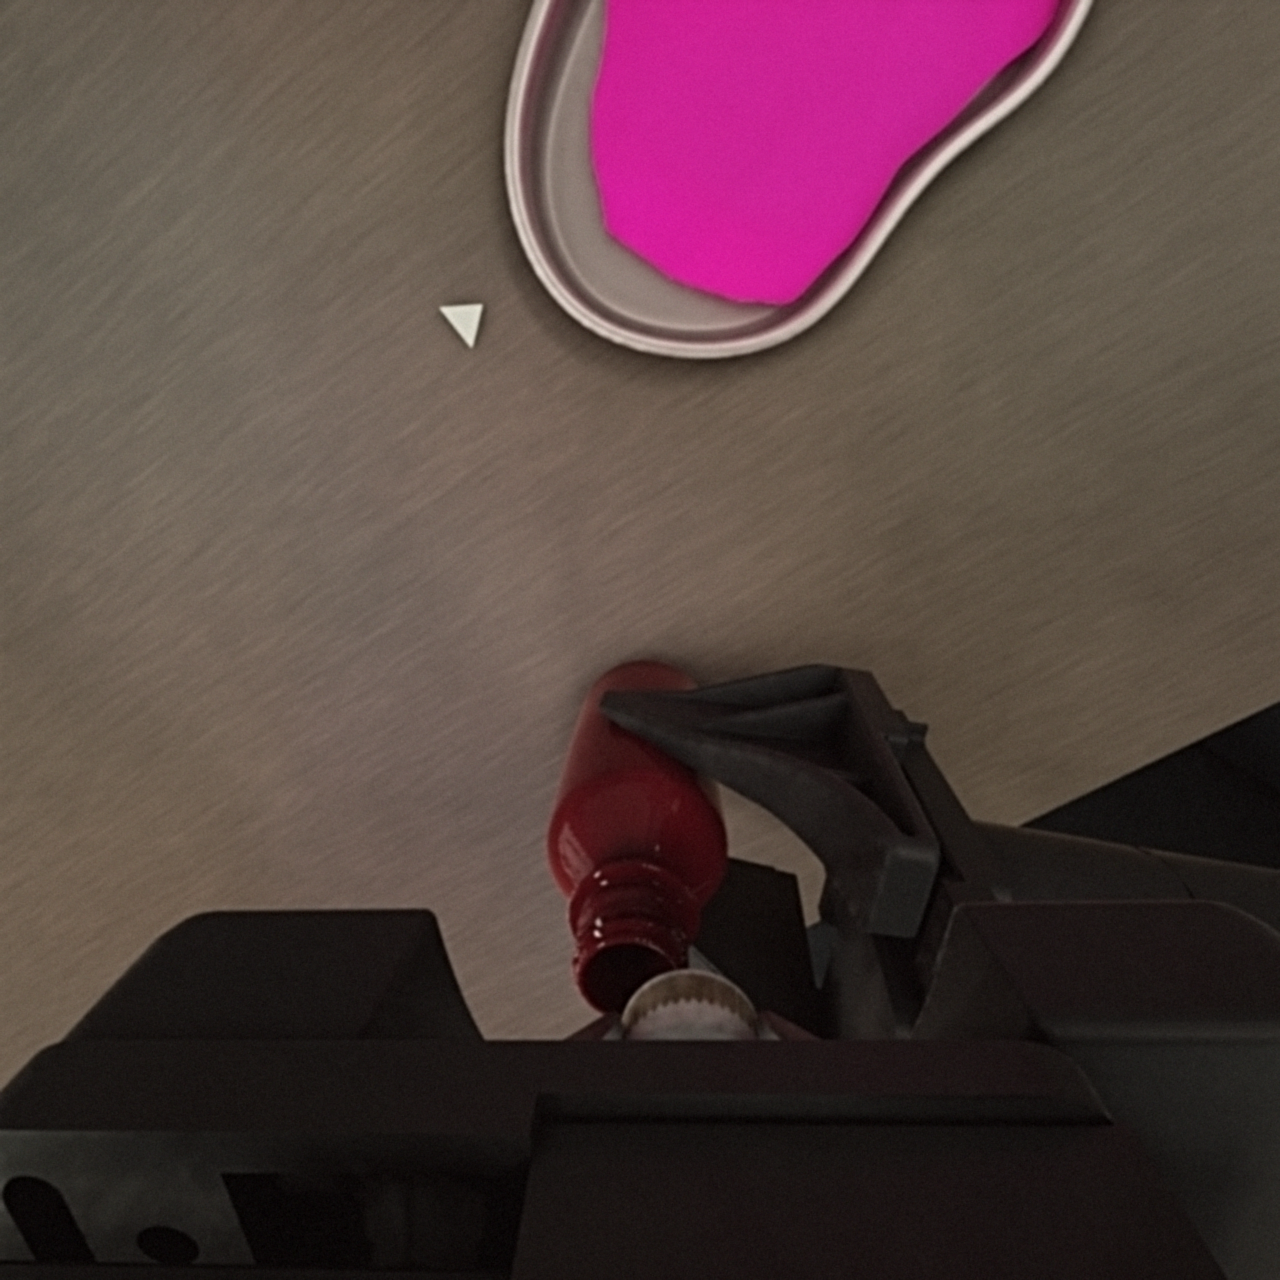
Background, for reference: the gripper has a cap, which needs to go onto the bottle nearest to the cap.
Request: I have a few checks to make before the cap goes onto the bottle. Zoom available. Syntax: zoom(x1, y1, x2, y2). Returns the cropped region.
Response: zoom(500, 860, 910, 1270)
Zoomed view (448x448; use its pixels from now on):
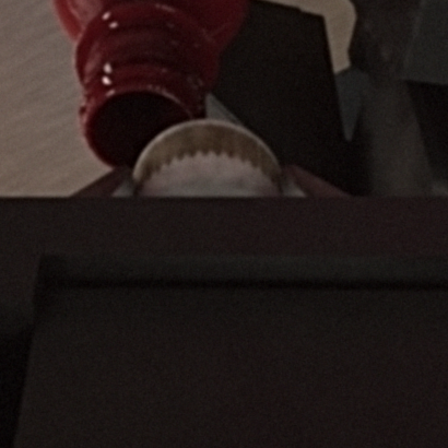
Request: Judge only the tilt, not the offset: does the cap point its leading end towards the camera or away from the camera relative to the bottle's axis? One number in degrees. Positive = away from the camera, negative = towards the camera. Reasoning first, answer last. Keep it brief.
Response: Leading end at [207, 189]
10 mm back along its center line: [209, 226]
If it were straight, that would be at [209, 235]
The difference has a component of 8.3 px towards the camera
At about 3.95 px/mm, that's 8.3 / 3.95 = 2.1 mm
Its tail end leans asin(2.1 / 10) = 12° that way, so its leading end points away from the camera
Final answer: 12
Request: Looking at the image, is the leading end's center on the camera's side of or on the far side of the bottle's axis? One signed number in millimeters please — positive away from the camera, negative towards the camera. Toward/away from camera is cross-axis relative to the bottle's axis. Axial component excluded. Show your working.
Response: Leading end at [207, 189], bottle at [141, 132]
Gap along the axis ≈ 6.8 mm
Pushed straight on, it lands at [206, 160]
Its miss has a component of 26.8 px away from the camera
Scale that way ≈ 3.74 px/mm
Offset = 26.8 / 3.74 = 7.2 mm
Final answer: 7.2
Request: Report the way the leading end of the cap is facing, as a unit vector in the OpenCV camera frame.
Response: [0.03, -0.12, 0.99]
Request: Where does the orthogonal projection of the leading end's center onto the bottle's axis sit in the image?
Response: [140, 159]
